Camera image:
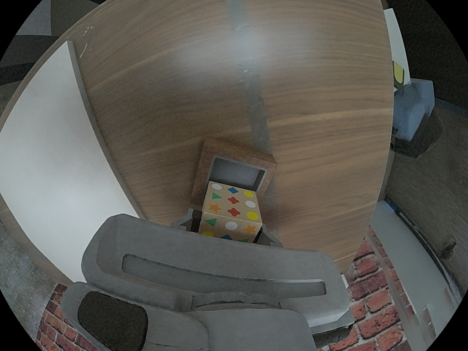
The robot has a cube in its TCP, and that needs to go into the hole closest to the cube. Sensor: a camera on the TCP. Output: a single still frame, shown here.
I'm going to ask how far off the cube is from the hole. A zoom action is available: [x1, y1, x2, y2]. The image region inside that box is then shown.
[180, 130, 320, 270]
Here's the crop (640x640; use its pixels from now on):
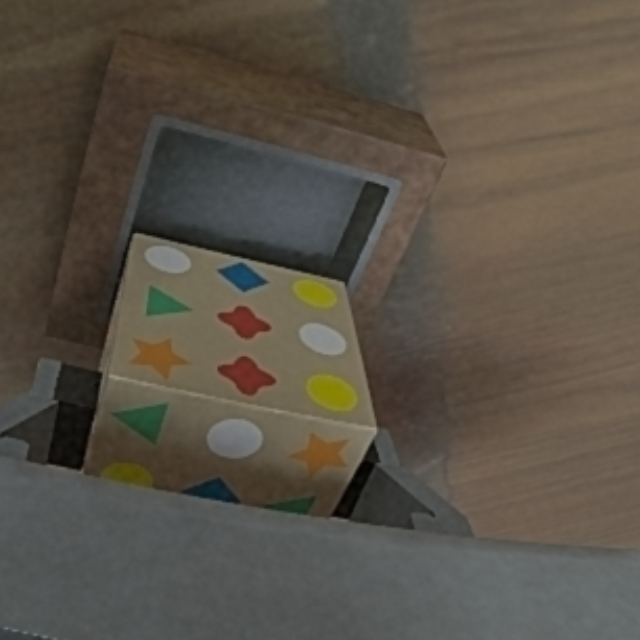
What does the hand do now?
Move the cube 8.3 mm right and 25.2 mm to the near side. Then guide it straight in.
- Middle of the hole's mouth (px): [242, 255]
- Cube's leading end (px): [212, 341]
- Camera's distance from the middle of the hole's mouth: 20.1 cm
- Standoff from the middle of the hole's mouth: 1.8 mm
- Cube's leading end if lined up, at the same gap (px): [243, 259]
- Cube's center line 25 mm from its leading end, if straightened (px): [213, 406]
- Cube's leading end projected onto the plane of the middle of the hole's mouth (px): [212, 336]
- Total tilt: 1°
